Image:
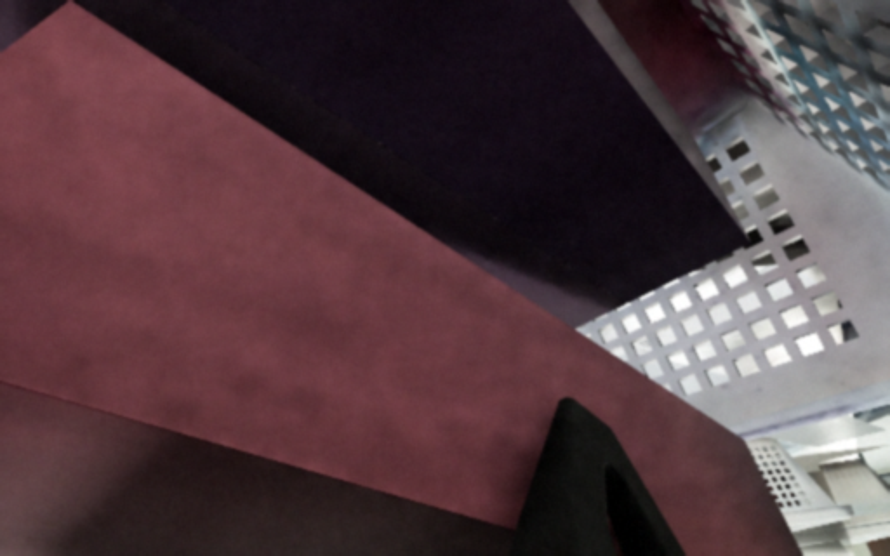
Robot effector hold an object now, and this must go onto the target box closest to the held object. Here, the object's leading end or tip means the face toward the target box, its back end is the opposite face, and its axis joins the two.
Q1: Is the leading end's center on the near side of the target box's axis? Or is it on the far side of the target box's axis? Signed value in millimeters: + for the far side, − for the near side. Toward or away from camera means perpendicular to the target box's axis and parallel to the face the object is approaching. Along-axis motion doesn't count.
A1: -0.9

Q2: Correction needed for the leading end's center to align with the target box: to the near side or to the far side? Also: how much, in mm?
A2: 0.9 mm to the far side

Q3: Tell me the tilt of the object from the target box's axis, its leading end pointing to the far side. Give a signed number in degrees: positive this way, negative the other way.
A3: 11.6

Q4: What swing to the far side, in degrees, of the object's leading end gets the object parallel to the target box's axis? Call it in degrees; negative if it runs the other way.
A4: -11.6

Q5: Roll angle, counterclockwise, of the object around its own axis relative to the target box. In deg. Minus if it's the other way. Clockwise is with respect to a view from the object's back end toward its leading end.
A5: 2.2

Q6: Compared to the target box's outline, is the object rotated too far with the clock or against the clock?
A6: against

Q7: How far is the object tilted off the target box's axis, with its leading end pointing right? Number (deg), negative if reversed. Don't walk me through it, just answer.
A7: 1.5

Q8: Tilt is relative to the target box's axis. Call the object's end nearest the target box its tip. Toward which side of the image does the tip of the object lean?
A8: Right
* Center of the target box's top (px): (401, 239)
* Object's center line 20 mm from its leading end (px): (493, 435)
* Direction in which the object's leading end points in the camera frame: [-0.07, -0.71, 0.70]
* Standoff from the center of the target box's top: 47.8 mm
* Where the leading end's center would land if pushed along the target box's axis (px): (460, 230)
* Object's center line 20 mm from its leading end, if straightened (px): (495, 441)
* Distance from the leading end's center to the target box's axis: 19.4 mm
